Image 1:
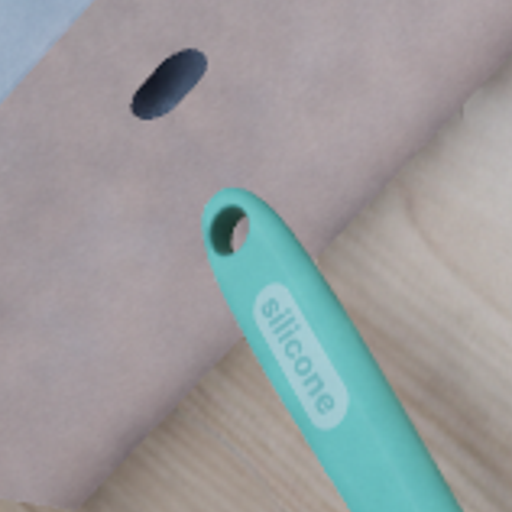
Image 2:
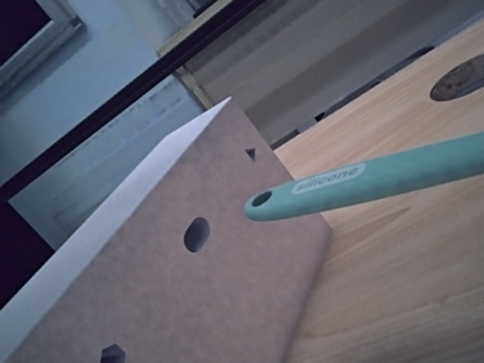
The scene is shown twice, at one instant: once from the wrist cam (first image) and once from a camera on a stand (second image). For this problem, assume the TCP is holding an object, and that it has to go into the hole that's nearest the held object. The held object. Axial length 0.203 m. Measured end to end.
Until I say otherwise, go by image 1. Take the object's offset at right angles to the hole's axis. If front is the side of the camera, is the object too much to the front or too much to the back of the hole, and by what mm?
Too much to the front, 2 mm.
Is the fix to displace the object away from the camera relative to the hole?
Yes
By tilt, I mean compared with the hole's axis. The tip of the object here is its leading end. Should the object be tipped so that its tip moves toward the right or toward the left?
Its tip should move toward the right.
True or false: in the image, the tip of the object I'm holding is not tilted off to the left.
False
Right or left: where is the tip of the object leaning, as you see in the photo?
left
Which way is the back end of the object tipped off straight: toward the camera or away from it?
The back end is tipped away from the camera.
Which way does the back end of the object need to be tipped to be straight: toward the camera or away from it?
The back end needs to be tipped toward the camera.
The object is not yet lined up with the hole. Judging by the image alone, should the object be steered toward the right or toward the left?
Toward the right
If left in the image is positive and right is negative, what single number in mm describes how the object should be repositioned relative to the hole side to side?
-2 mm
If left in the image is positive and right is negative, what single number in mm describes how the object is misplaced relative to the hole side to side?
+2 mm
